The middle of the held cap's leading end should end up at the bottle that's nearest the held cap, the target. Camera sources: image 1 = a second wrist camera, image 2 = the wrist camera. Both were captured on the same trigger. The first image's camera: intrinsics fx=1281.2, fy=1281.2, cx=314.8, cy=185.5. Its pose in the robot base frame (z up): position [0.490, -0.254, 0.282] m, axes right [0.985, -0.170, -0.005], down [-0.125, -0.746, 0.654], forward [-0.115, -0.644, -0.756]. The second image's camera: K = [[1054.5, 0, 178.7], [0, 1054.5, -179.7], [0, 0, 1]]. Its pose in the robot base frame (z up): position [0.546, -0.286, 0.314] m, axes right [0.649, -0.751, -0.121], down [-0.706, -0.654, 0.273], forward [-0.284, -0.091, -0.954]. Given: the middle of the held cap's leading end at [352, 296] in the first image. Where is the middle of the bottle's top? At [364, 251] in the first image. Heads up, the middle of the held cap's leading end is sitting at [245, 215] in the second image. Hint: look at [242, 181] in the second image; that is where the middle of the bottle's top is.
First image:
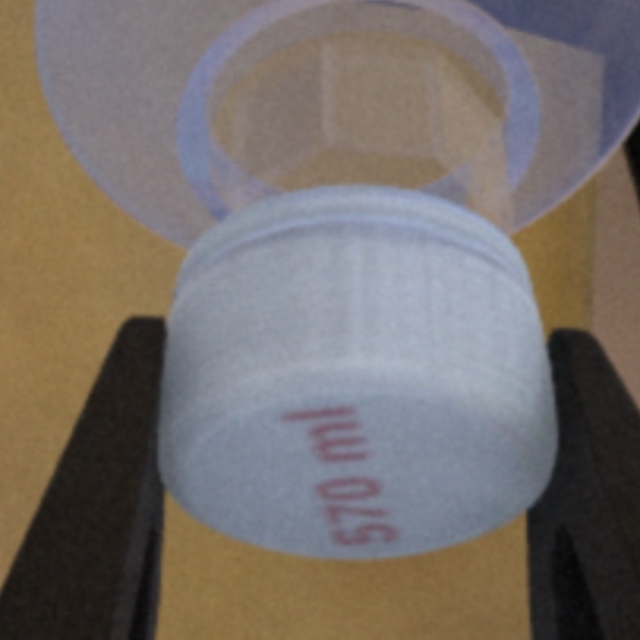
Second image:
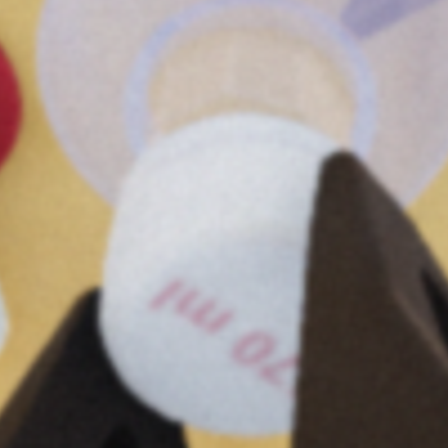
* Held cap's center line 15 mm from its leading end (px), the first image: [355, 443]
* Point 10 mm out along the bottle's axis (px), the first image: [366, 331]
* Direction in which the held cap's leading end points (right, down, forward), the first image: [0.00, -0.76, 0.65]
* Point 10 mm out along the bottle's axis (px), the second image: [237, 232]
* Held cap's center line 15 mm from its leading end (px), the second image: [249, 313]
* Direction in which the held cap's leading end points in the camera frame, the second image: [0.03, -0.38, 0.92]
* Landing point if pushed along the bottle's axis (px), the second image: [246, 198]
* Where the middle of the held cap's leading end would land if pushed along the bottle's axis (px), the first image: [351, 268]
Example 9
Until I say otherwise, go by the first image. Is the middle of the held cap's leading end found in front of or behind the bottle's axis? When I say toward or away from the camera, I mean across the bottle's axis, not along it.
Behind
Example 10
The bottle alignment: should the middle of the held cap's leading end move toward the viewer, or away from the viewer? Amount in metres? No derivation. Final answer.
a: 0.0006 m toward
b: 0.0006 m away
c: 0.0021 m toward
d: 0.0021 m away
c
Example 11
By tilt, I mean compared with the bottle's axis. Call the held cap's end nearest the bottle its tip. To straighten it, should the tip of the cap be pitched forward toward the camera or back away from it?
The tip should be pitched back away from the camera.
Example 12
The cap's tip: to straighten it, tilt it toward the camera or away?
Away, by 8°.
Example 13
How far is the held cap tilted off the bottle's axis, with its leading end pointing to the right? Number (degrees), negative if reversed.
0
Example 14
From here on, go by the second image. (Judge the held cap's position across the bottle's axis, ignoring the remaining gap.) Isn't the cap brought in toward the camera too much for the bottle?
No
